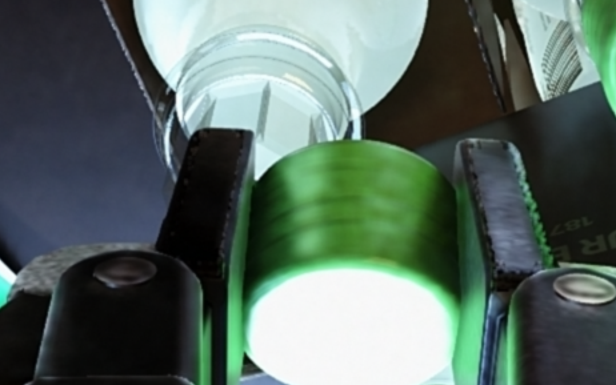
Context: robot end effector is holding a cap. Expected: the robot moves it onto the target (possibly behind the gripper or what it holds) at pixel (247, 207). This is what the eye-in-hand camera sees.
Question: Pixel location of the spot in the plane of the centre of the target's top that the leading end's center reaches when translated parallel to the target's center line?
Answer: (354, 193)
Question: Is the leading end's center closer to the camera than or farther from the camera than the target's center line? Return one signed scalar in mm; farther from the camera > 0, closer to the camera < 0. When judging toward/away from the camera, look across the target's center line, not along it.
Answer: -3.2
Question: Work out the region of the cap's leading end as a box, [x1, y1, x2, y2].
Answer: [243, 134, 463, 284]
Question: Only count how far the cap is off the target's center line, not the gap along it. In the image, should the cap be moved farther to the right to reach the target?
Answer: No
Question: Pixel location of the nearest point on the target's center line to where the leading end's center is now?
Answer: (243, 228)
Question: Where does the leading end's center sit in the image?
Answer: (353, 214)
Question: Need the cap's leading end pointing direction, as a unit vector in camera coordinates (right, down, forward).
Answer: [0.01, -0.75, 0.66]
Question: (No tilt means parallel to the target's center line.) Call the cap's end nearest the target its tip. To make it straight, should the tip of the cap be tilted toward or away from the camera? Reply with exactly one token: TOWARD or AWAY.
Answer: AWAY
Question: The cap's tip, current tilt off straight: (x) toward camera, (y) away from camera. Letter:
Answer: x
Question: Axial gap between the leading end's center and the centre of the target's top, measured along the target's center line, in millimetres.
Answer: 4.8 mm
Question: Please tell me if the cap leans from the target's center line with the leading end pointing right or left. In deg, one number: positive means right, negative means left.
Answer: -1
